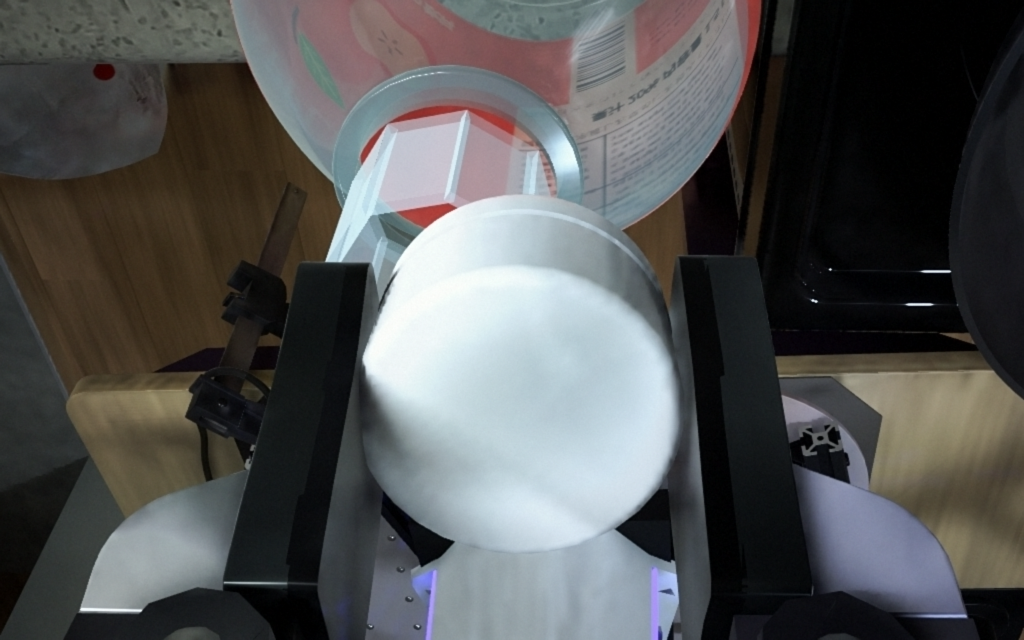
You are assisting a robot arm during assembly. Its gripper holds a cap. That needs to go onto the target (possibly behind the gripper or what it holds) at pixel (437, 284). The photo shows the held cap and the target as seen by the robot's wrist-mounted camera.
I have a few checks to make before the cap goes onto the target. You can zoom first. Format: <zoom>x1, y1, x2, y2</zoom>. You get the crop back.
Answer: <zoom>260, 0, 850, 590</zoom>
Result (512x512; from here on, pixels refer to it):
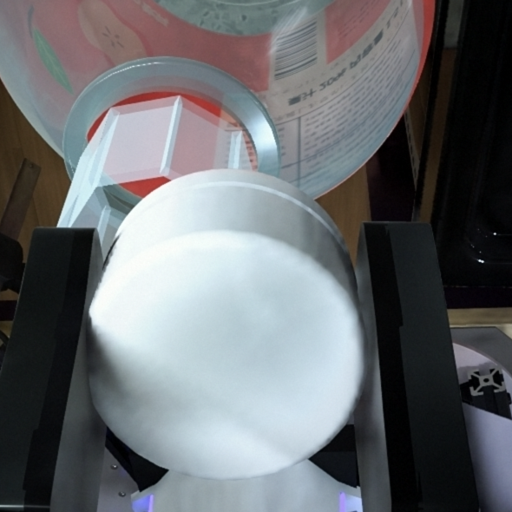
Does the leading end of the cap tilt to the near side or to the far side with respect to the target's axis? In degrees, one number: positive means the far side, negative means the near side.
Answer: 18
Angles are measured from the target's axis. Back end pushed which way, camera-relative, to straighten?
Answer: Away from the camera.
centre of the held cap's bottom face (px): (228, 286)
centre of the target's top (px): (154, 246)
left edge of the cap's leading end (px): (106, 267)
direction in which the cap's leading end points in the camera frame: [0.05, -0.41, 0.91]
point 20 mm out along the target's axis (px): (132, 358)
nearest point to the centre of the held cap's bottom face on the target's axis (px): (147, 280)
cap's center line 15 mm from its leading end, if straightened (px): (220, 376)
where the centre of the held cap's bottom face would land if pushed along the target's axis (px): (232, 253)
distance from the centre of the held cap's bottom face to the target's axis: 10.3 mm
